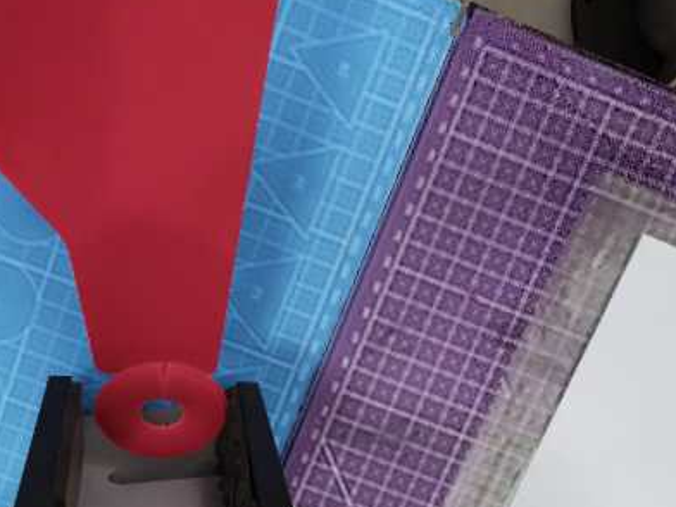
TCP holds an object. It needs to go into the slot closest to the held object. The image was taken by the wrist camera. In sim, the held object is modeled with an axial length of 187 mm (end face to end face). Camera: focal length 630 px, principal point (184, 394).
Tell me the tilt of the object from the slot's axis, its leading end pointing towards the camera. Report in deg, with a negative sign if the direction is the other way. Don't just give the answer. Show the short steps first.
If it were straight, the object would be seen about 49° from end-on
It's seen about 44° from end-on
Its tail end leans 49 - 44 = 5° towards the camera, so its leading end points away from the camera
Answer: -5
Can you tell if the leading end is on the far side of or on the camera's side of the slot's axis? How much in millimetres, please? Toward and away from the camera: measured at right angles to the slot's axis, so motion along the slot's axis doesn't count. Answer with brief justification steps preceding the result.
Leading end at (168, 456), slot at (171, 472)
Gap along the axis ≈ 6.5 mm
Pushed straight in, it lands at (170, 472)
Its miss has a component of 0.1 px towards the camera
Scale that way ≈ 2.14 px/mm
Offset = 0.1 / 2.14 = 0.0 mm
Answer: 0.0 mm
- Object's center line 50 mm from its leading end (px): (149, 323)
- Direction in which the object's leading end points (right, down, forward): [0.08, 0.76, 0.65]
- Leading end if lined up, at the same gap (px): (169, 456)
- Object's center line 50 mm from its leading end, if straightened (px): (149, 315)
